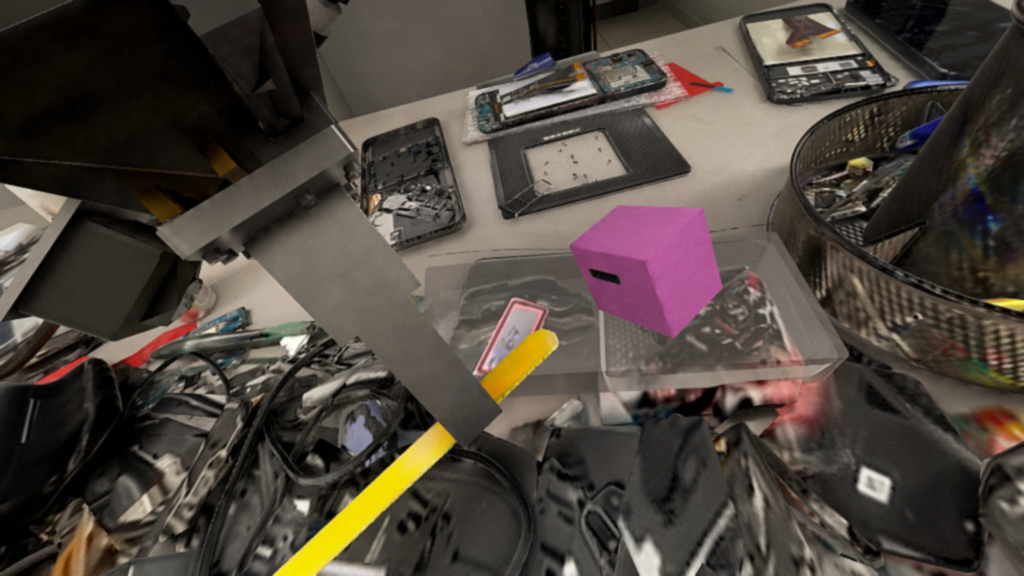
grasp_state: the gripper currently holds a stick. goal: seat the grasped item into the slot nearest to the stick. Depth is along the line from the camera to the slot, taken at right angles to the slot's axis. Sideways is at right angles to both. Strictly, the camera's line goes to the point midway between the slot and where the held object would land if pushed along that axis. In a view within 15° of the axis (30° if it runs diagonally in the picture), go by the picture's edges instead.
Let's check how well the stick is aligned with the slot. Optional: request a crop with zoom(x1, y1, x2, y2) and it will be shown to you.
zoom(460, 260, 670, 470)
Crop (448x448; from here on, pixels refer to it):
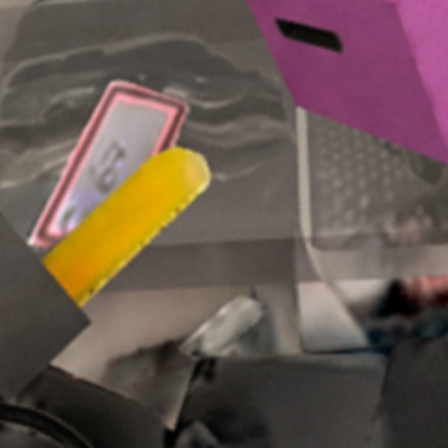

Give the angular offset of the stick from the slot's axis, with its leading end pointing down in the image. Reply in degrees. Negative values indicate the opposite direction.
-1

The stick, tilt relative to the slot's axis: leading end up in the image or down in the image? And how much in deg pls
up, 1°

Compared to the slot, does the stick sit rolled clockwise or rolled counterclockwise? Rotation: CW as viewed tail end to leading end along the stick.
clockwise

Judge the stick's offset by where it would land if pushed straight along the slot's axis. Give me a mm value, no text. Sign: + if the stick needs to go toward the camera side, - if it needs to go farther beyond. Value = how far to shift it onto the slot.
3.0

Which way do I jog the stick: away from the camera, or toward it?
toward

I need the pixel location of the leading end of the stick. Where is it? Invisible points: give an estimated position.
(199, 153)

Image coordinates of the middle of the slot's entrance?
(307, 34)

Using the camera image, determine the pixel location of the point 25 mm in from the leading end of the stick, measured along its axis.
(90, 255)

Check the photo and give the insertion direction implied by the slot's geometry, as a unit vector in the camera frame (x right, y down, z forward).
[0.74, -0.61, 0.28]

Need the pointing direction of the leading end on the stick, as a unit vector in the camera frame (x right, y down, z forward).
[0.73, -0.63, 0.26]

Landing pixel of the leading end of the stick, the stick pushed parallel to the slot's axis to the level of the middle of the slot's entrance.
(312, 51)

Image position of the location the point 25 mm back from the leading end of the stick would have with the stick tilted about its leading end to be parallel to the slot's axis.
(88, 252)
